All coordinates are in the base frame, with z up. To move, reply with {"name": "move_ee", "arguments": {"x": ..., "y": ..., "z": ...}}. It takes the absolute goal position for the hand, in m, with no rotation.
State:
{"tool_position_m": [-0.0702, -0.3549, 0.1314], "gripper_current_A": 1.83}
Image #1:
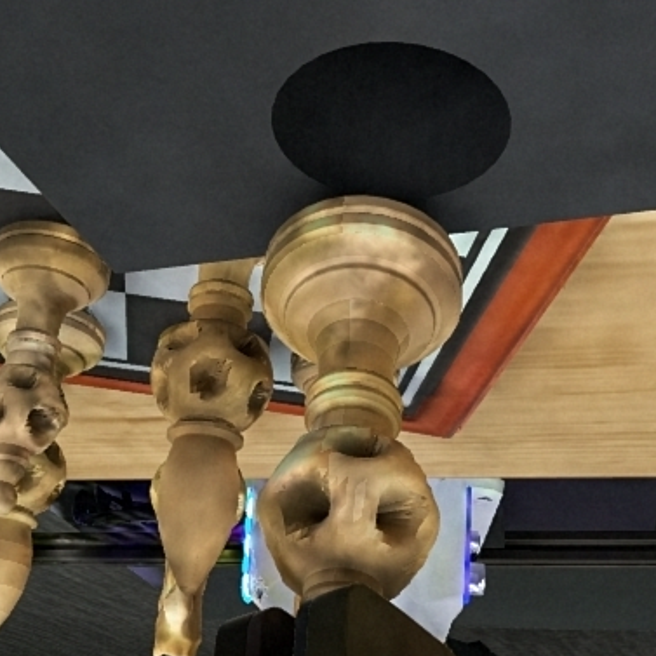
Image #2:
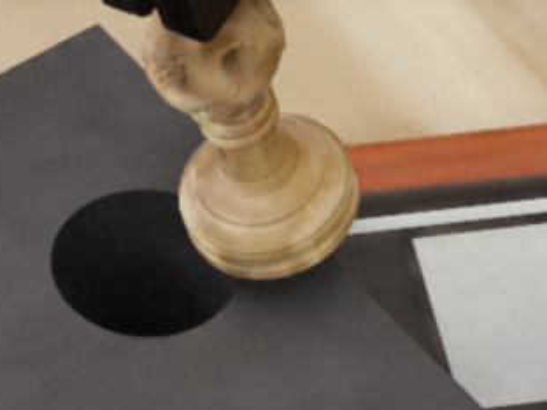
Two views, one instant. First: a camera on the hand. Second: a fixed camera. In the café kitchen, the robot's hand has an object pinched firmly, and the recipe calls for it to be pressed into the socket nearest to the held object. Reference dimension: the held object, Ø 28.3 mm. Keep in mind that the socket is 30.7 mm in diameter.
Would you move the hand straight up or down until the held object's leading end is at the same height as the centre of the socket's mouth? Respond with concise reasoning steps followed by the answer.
Now at [-0.0702, -0.3549, 0.1314]
Move by [0.0000, 0.0000, -0.0089]
x: -0.0702 + 0.0000 = -0.0702
y: -0.3549 + 0.0000 = -0.3549
z: 0.1314 - 0.0089 = 0.1225
=> {"name": "move_ee", "arguments": {"x": -0.0702, "y": -0.3549, "z": 0.1225}}
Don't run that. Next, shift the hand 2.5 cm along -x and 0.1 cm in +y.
{"name": "move_ee", "arguments": {"x": -0.0952, "y": -0.3539, "z": 0.1314}}
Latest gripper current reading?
1.83 A
